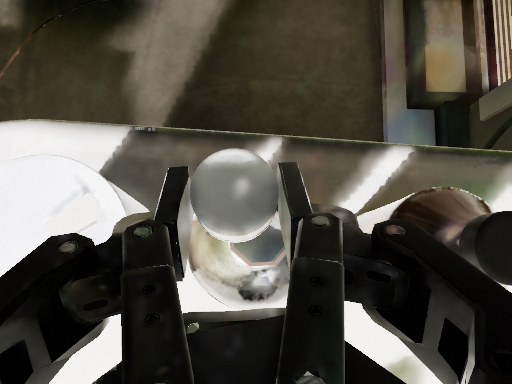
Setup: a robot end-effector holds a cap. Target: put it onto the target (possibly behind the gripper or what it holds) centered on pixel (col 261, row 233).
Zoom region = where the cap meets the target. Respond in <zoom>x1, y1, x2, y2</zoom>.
<zoom>120, 90, 320, 290</zoom>
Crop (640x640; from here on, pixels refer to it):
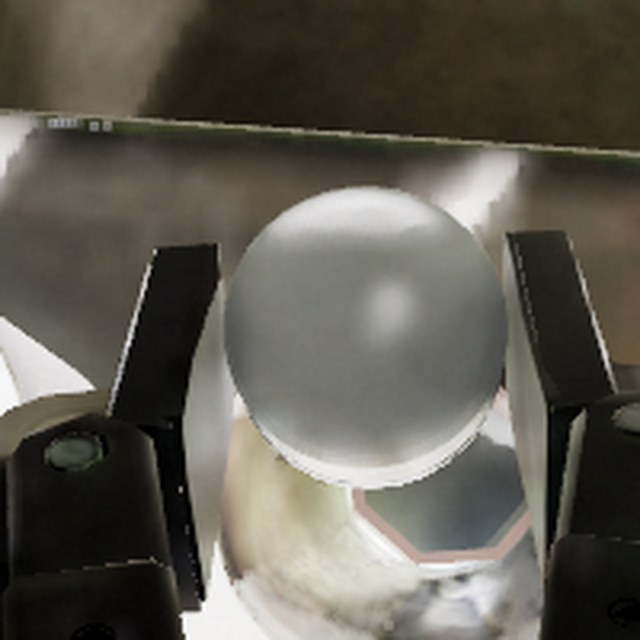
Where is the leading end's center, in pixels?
(369, 353)
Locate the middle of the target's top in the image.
(451, 460)
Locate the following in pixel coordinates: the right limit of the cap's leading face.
(503, 354)
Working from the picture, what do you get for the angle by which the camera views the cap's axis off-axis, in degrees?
8 deg
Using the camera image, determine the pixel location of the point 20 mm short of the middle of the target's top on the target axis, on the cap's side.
(463, 447)
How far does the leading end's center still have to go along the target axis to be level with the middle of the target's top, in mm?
Hard to tell from nearly end-on: probably 3 to 23 mm. A side view would settle it.
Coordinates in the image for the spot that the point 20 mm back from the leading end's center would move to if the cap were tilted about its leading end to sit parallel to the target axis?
(372, 327)
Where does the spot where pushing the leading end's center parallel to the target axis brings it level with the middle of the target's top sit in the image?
(368, 361)
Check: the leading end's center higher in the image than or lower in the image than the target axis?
Higher
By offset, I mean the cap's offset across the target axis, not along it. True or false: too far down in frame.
False
